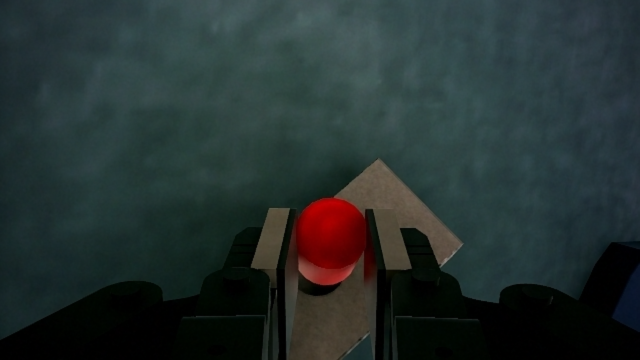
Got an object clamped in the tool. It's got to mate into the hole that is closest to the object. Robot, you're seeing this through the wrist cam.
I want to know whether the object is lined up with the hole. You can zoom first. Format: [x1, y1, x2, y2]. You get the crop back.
[280, 220, 420, 360]
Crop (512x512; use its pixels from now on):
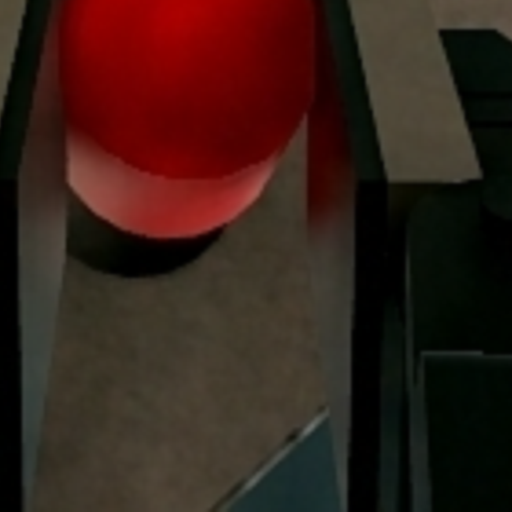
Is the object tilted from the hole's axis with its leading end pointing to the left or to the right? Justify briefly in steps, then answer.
Leading end at [166, 126]
20 mm back along its center line: [182, 71]
If it were straight, that would be at [163, 68]
The difference has a component of 18.6 px to the right
At about 14.52 px/mm, that's 18.6 / 14.52 = 1.3 mm
Its rear end leans asin(1.3 / 20) = 4° that way, so its leading end points to the left
Final answer: Left
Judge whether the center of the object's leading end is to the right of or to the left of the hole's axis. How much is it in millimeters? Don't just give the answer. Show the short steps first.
Leading end at [166, 126], hole at [136, 172]
Gap along the axis ≈ 24.1 mm
Pushed straight in, it lands at [168, 182]
Its miss has a component of 32.0 px to the right
Scale that way ≈ 11.52 px/mm
Offset = 32.0 / 11.52 = 2.8 mm
Final answer: 2.8 mm right
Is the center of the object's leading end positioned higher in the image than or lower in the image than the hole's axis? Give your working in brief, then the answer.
Leading end at [166, 126], hole at [136, 172]
Gap along the axis ≈ 24.1 mm
Pushed straight in, it lands at [168, 182]
Its miss has a component of 10.6 px toward the bottom of the picture
Scale that way ≈ 11.44 px/mm
Offset = 10.6 / 11.44 = 0.9 mm
Final answer: Lower
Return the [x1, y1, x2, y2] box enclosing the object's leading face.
[51, 15, 279, 241]
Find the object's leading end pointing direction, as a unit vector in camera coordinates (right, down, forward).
[-0.05, 0.30, 0.95]
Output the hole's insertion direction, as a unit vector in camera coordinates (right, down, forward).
[0.02, 0.31, 0.95]
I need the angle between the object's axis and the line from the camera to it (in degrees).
11
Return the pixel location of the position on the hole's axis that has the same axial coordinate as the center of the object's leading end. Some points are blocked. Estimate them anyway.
[129, 114]
